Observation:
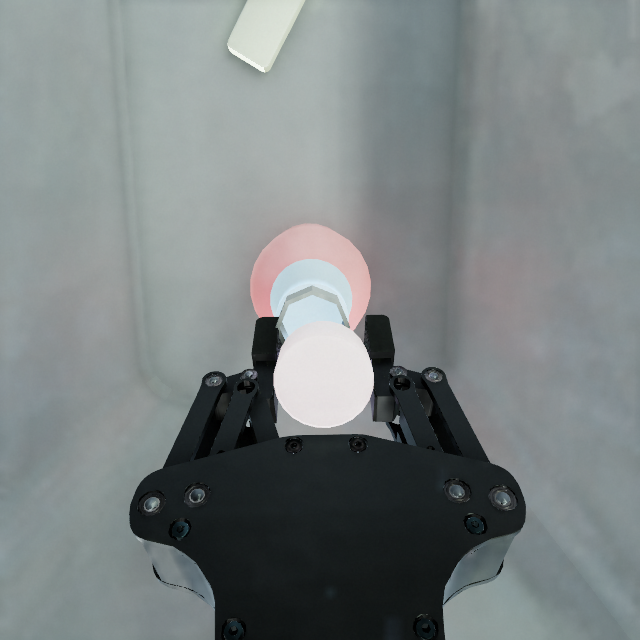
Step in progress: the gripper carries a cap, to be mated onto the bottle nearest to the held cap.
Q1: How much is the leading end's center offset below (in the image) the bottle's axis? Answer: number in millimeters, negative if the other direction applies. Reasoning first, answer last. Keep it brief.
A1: Leading end at [323, 365], bottle at [312, 327]
Gap along the axis ≈ 4.1 mm
Pushed straight on, it lands at [322, 362]
Its miss has a component of 34.4 px toward the bottom of the picture
Scale that way ≈ 2.92 px/mm
Offset = 34.4 / 2.92 = 11.8 mm
=> 11.8
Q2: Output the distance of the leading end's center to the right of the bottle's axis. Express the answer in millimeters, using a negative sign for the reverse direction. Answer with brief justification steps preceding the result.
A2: Leading end at [323, 365], bottle at [312, 327]
Gap along the axis ≈ 4.1 mm
Pushed straight on, it lands at [322, 362]
Its miss has a component of 10.3 px right
Scale that way ≈ 3.01 px/mm
Offset = 10.3 / 3.01 = 3.4 mm
=> 3.4
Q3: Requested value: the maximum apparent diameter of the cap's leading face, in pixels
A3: 92 px
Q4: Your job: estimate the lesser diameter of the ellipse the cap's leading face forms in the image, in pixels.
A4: 88 px
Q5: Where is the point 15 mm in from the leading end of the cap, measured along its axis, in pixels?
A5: [323, 380]
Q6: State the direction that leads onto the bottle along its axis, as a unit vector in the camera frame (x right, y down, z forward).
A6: [-0.03, -0.20, 0.98]
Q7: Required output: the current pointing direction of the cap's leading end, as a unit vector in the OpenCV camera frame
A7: [0.00, -0.20, 0.98]
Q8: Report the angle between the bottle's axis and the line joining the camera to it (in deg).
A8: 12°
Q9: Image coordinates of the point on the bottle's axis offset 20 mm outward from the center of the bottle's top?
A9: [313, 342]
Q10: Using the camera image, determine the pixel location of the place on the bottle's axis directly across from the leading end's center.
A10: [312, 330]
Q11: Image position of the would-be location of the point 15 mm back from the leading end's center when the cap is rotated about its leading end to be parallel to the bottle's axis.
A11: [324, 380]
